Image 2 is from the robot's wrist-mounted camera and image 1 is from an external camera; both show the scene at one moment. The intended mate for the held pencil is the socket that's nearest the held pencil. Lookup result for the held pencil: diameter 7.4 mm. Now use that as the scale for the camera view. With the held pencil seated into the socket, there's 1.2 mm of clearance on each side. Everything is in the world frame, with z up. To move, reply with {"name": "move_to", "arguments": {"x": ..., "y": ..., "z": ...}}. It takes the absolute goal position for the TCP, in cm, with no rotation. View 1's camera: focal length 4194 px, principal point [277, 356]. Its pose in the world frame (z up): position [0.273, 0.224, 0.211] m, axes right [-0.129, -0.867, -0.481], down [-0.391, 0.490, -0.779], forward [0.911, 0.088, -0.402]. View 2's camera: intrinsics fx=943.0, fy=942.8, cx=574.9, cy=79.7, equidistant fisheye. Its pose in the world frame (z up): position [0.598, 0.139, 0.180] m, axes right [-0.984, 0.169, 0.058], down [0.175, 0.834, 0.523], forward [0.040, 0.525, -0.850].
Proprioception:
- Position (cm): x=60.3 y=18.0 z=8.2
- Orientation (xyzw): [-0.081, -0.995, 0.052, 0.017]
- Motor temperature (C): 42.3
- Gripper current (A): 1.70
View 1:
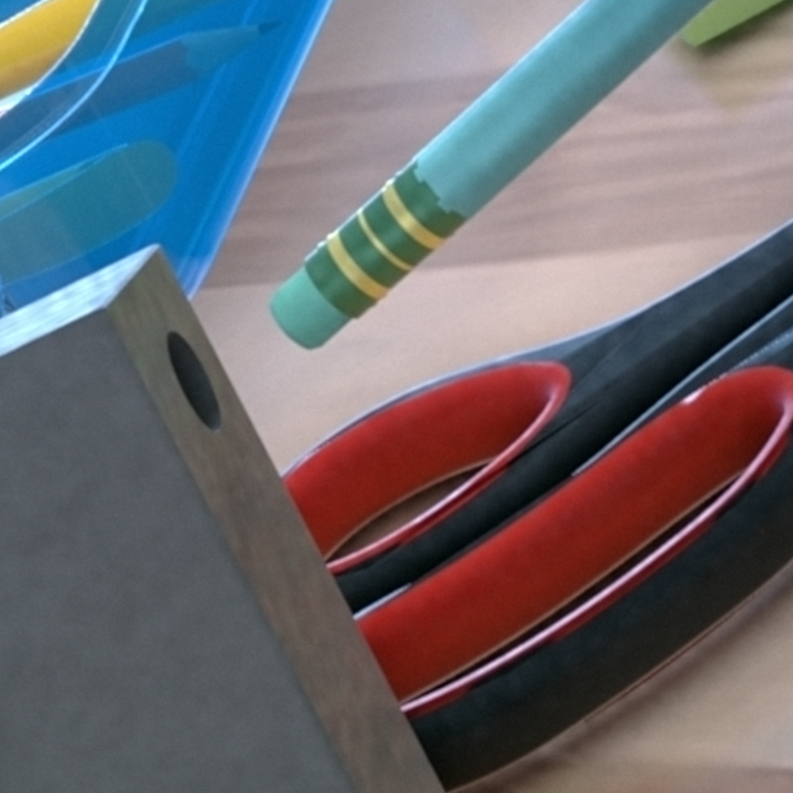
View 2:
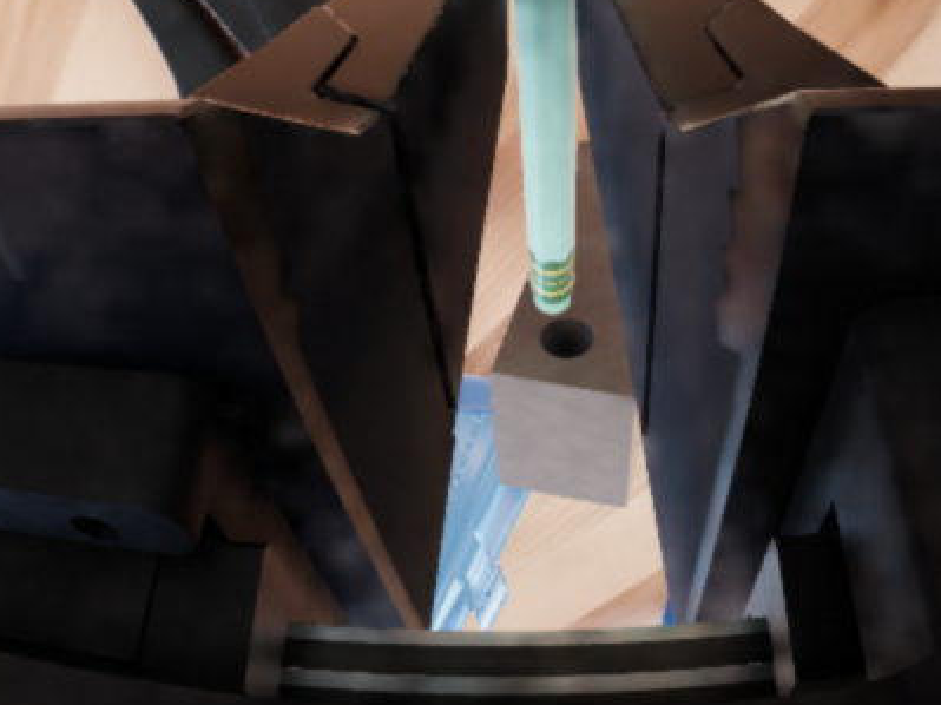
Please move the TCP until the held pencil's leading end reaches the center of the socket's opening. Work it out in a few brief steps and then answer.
Now at x=60.3 y=18.0 z=8.2
Move by x=-0.1 y=1.0 z=0.0
x: 60.3 - 0.1 = 60.2
y: 18.0 + 1.0 = 19.0
z: 8.2 + 0.0 = 8.2
So: {"name": "move_to", "arguments": {"x": 60.2, "y": 19.0, "z": 8.2}}
